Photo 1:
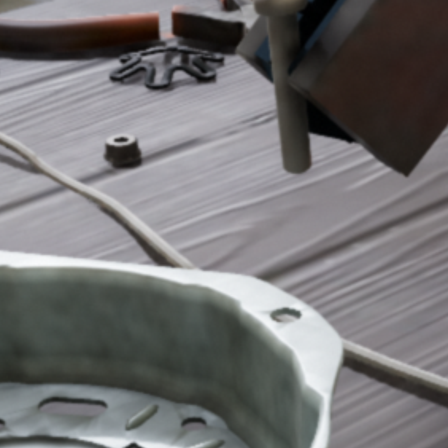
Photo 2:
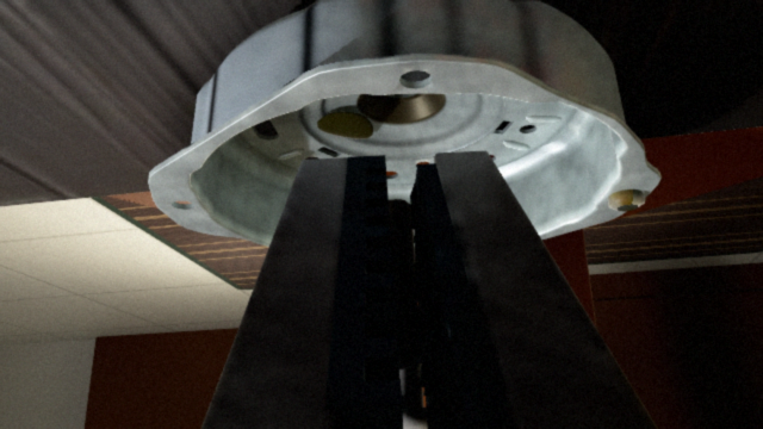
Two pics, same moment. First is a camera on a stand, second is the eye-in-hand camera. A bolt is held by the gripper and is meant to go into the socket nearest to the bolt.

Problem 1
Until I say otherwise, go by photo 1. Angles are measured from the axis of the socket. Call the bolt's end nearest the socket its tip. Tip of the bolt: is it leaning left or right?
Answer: Right.

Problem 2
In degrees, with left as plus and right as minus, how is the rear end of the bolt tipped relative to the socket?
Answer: +4°

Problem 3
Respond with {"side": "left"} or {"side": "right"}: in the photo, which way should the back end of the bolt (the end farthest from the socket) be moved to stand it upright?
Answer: {"side": "right"}

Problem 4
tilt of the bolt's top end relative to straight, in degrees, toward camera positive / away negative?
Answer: +4°

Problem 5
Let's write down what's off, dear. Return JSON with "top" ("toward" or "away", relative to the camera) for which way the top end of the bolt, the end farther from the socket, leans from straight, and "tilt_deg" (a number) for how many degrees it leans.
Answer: {"top": "toward", "tilt_deg": 4}

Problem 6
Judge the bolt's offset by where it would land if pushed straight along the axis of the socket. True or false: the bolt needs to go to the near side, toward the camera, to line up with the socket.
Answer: True

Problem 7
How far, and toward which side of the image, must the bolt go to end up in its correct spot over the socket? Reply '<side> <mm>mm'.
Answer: left 2mm

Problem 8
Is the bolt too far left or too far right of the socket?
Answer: right

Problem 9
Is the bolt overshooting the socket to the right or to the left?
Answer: right
